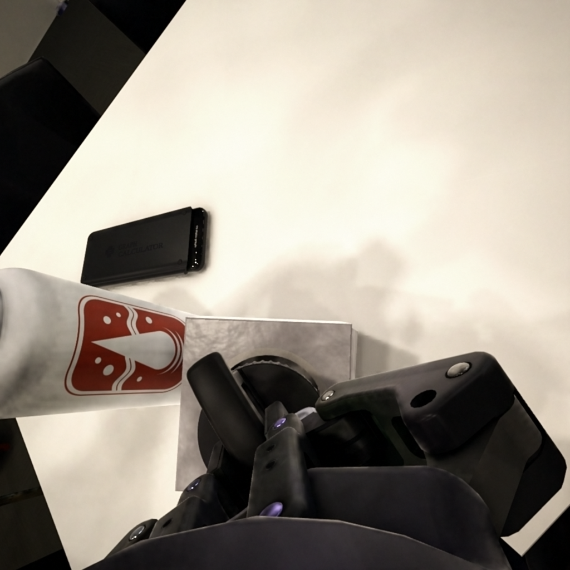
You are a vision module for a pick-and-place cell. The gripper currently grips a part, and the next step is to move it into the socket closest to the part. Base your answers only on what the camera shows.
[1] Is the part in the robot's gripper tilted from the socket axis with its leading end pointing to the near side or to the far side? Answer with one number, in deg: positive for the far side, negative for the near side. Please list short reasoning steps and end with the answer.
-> If it were straight, the part would be seen about 18° from end-on
It's seen about 14° from end-on
Its tail end leans 18 - 14 = 4° to the near side, so its leading end points to the far side
Answer: +4

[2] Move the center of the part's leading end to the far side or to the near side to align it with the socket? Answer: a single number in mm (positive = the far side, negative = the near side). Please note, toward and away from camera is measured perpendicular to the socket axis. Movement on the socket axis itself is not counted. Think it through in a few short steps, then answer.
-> Leading end at [264, 419], socket at [267, 413]
Gap along the axis ≈ 15.3 mm
Pushed straight in, it lands at [265, 411]
Its miss has a component of 1.3 px to the near side
Scale that way ≈ 1.63 px/mm
Offset = 1.3 / 1.63 = 0.8 mm
Answer: +0.8

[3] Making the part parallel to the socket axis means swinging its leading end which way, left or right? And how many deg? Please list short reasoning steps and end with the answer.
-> Leading end at [264, 419]
30 mm back along its center line: [263, 434]
If it were straight, that would be at [260, 438]
The difference has a component of 2.1 px right
At about 2.01 px/mm, that's 2.1 / 2.01 = 1.0 mm
Its tail end leans asin(1.0 / 30) = 2° that way, so its leading end points left
Answer: 2° right
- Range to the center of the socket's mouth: 22.9 cm
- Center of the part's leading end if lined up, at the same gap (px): [265, 421]
